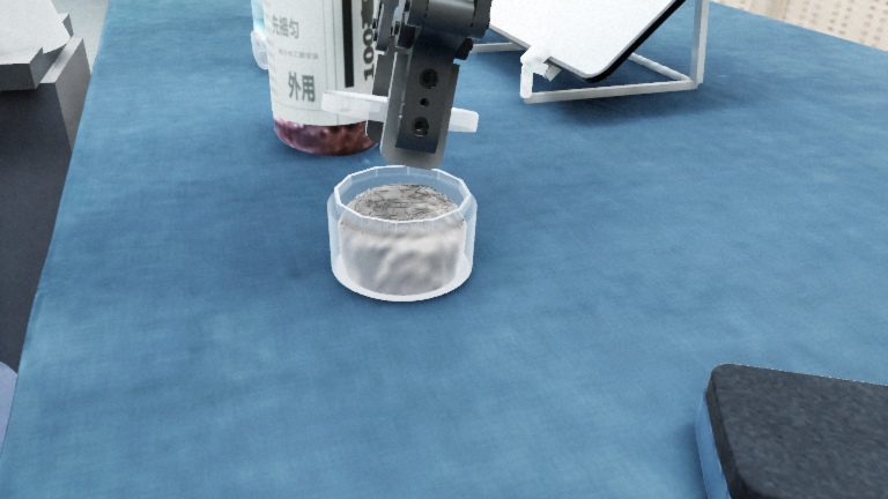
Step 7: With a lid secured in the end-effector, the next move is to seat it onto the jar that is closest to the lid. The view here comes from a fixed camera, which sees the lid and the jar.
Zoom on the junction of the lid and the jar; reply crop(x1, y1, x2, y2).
crop(300, 30, 530, 260)
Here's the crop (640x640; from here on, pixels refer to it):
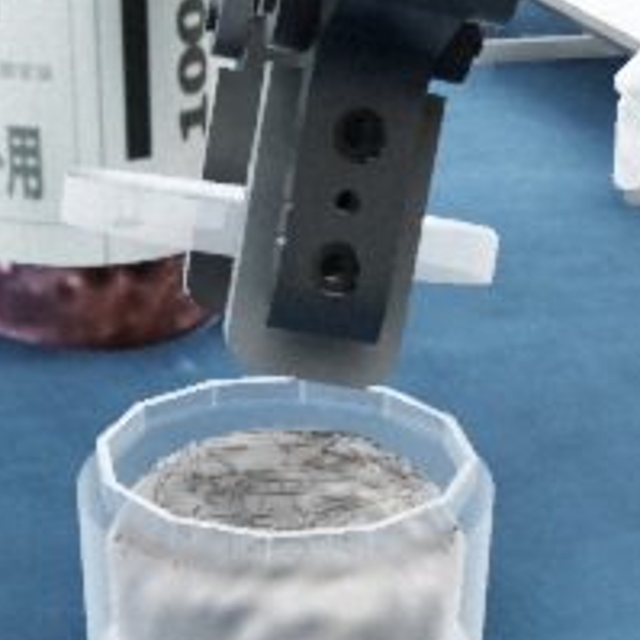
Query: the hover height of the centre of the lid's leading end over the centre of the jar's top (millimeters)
26.6 mm
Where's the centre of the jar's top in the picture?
(287,449)
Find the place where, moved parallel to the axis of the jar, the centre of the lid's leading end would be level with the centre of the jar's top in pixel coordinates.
(277,420)
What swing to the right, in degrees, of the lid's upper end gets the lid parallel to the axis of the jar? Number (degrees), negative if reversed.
-7
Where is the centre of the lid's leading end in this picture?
(278,249)
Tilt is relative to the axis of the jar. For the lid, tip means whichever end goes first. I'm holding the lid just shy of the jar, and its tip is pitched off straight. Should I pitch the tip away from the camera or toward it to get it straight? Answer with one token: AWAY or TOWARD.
AWAY
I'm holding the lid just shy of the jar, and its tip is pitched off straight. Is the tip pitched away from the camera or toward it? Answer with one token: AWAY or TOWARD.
TOWARD
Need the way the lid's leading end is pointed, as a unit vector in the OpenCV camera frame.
[-0.15, 0.96, 0.23]
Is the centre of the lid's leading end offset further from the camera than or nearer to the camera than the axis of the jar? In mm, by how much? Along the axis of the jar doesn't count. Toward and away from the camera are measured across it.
further, 10.4 mm
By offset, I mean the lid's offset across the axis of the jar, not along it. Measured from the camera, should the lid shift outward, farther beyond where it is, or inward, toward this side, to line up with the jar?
Inward
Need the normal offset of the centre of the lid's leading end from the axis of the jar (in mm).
10.5 mm
